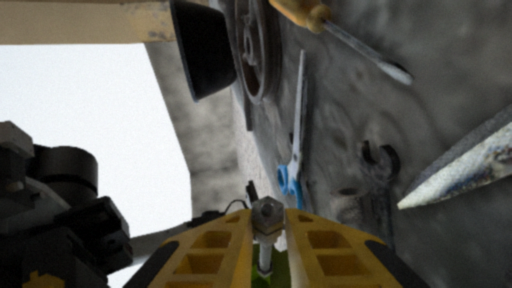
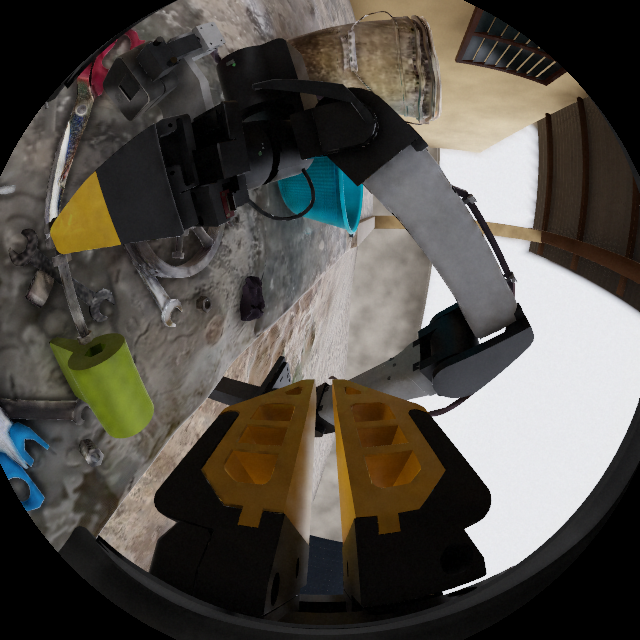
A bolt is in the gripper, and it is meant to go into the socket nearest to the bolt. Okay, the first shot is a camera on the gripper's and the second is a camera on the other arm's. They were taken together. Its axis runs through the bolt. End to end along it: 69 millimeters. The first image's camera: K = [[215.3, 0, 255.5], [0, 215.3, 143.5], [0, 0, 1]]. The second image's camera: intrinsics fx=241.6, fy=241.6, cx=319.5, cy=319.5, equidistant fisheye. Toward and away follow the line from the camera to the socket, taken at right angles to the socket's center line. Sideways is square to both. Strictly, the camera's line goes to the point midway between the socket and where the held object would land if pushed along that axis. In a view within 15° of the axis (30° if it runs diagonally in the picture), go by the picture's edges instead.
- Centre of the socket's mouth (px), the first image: (259, 276)
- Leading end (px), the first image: (264, 267)
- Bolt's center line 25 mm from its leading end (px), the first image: (265, 251)
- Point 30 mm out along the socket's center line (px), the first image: (259, 259)
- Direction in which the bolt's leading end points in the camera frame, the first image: [0.01, 0.74, 0.68]
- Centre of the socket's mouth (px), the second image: (95, 349)
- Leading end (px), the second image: (86, 340)
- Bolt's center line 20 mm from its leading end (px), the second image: (74, 307)
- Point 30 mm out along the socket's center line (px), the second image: (78, 299)
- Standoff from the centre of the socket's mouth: 0.0061 m
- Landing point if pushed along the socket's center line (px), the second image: (90, 350)
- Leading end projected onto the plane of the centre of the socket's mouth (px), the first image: (264, 271)
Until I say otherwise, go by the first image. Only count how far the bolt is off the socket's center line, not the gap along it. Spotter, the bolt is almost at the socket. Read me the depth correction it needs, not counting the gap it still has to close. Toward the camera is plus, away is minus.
+3.0 mm
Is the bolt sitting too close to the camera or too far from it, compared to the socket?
Too far
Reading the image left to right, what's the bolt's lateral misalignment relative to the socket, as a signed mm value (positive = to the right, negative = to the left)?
+3.3 mm
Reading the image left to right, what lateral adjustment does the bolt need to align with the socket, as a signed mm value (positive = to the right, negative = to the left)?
-3.3 mm
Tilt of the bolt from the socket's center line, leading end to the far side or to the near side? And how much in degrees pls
Near side, 1 degree
